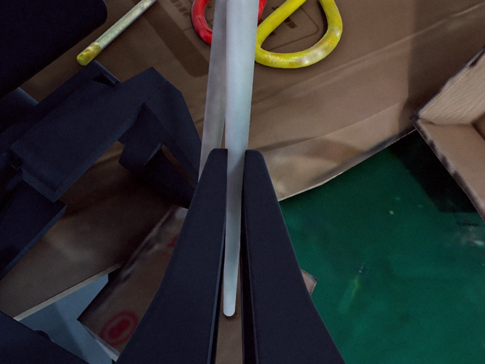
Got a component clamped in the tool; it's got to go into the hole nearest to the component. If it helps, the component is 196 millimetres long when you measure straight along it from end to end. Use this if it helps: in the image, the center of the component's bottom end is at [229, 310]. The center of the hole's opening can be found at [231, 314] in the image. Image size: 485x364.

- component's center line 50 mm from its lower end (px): [231, 259]
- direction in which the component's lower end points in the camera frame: [-0.04, 0.58, 0.81]
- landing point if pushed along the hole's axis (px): [228, 314]

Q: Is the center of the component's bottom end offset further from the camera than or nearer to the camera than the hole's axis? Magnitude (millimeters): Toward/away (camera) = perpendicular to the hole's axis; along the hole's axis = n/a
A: nearer, 0.4 mm

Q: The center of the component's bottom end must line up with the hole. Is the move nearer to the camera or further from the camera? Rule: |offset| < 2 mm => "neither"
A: neither

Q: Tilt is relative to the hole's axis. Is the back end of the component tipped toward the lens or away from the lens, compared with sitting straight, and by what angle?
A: Away from the lens, 2°

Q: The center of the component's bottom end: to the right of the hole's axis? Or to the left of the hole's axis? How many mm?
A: left, 1.5 mm

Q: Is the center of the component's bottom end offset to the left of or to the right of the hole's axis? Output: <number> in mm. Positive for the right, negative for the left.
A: -1.5

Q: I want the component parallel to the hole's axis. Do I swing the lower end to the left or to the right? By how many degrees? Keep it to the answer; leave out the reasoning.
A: left, 4°

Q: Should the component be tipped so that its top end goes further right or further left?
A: right
